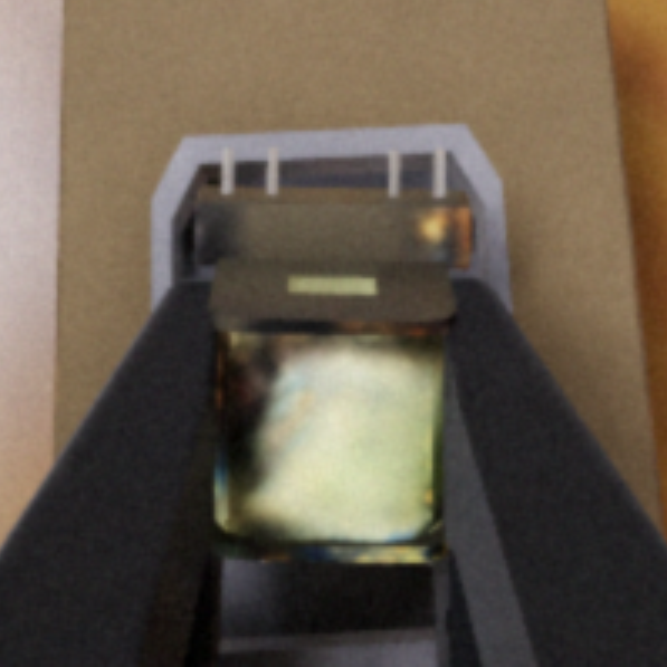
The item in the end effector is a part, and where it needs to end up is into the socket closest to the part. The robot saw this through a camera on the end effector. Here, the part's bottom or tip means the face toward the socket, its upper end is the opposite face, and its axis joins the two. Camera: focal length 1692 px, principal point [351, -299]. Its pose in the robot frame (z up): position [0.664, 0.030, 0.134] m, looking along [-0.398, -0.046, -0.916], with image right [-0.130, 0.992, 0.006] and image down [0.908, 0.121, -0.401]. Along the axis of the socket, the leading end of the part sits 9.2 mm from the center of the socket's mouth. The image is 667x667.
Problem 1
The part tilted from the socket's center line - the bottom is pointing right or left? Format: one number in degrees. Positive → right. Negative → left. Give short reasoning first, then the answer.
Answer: Bottom at [330, 344]
10 mm back along its center line: [330, 408]
If it were straight, that would be at [329, 335]
The difference has a component of 1.0 px right
At about 17.3 px/mm, that's 1.0 / 17.3 = 0.1 mm
Its upper end leans asin(0.1 / 10) = 1° that way, so its bottom points left
Answer: -1
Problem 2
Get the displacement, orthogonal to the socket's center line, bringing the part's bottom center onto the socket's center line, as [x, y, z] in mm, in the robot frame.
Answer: [2.3, 0.6, 0.0]
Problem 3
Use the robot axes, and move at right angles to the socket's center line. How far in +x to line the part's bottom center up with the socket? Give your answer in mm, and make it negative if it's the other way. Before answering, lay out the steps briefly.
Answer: Move right ≈ 0.3 mm, along [-0.13, 0.99, 0.00]
Move down in the image ≈ 2.4 mm, along [0.99, 0.13, 0.00]
x: 0.3 × -0.13 + 2.4 × 0.99 = 2.3 mm
Answer: 2.3
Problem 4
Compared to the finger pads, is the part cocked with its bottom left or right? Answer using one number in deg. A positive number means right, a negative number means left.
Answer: 1
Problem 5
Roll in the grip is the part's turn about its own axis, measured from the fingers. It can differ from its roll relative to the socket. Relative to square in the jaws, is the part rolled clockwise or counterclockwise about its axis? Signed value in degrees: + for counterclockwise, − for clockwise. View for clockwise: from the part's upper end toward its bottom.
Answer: -1
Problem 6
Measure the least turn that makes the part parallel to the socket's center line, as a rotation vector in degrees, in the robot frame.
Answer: [3, -23, 0]
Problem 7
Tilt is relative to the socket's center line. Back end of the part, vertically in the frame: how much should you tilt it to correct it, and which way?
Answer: 23°, up
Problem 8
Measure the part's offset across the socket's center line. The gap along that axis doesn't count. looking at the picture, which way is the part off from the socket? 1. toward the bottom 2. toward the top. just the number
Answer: 2
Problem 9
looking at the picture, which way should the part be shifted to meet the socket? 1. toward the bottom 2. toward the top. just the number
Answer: 1
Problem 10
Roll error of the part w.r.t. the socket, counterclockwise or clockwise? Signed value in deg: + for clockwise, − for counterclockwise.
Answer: 4
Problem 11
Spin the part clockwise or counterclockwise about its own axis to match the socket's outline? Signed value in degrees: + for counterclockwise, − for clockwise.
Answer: 4
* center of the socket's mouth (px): [335, 388]
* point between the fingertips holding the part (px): [328, 356]
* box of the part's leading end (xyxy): [192, 140, 468, 548]
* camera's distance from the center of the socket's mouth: 12.4 cm
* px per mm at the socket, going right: 14.7
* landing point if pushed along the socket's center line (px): [331, 351]
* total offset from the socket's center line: 2.4 mm
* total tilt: 23 degrees
